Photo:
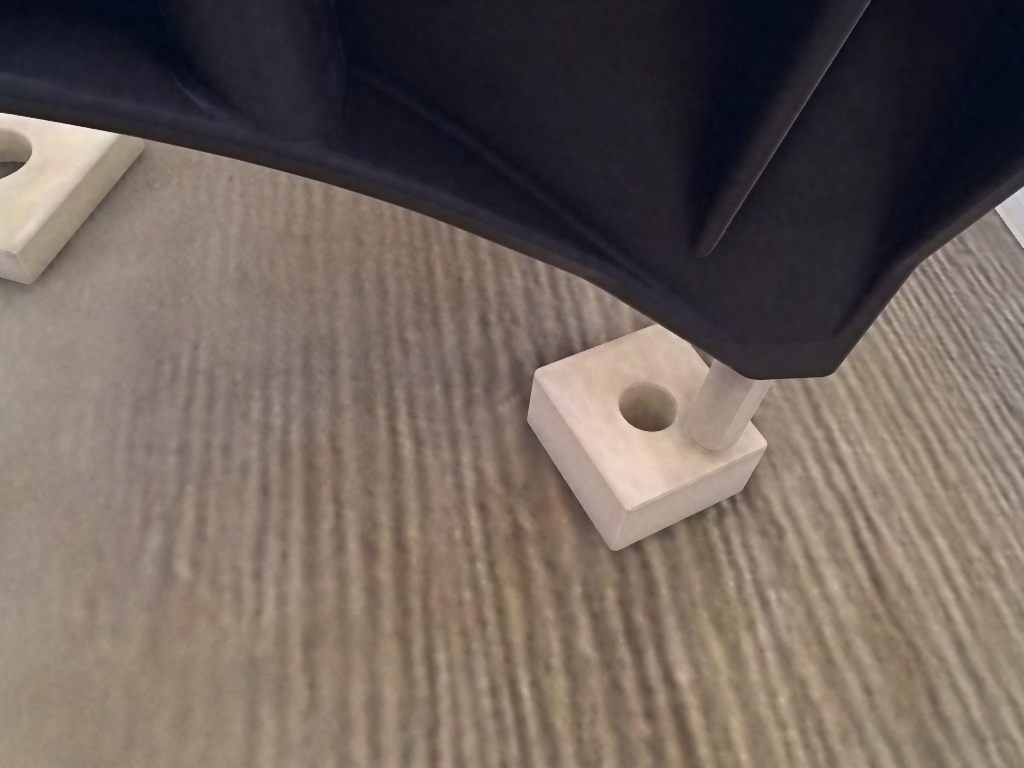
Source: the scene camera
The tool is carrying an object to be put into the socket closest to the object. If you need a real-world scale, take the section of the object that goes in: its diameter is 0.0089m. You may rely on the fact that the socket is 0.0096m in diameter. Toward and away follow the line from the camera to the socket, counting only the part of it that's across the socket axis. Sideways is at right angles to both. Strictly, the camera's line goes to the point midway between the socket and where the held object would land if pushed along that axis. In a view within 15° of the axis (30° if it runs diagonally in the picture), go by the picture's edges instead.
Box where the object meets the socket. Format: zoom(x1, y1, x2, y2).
zoom(580, 320, 850, 590)
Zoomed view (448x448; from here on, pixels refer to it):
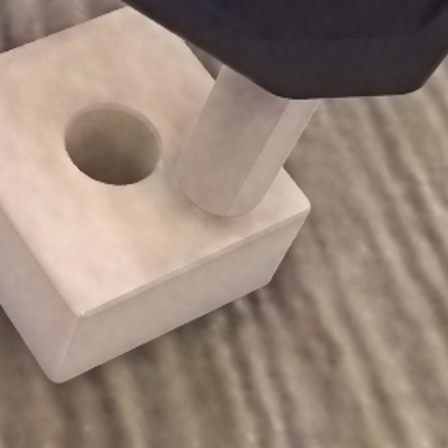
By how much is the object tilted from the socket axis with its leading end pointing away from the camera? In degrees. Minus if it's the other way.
1
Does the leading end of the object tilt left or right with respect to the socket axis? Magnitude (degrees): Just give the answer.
left, 1°
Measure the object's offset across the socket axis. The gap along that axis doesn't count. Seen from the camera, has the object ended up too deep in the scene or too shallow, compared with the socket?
Too shallow
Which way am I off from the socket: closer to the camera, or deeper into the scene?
Closer to the camera.
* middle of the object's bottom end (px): [219, 180]
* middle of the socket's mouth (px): [114, 141]
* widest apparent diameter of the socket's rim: 98 px
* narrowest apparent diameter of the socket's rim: 76 px
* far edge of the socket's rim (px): [129, 106]
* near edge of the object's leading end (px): [206, 215]
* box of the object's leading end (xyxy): [174, 142, 264, 220]
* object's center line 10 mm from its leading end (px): [249, 122]
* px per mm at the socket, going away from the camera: 7.9
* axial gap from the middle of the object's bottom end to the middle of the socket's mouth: 3.2 mm
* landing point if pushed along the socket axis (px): [210, 198]
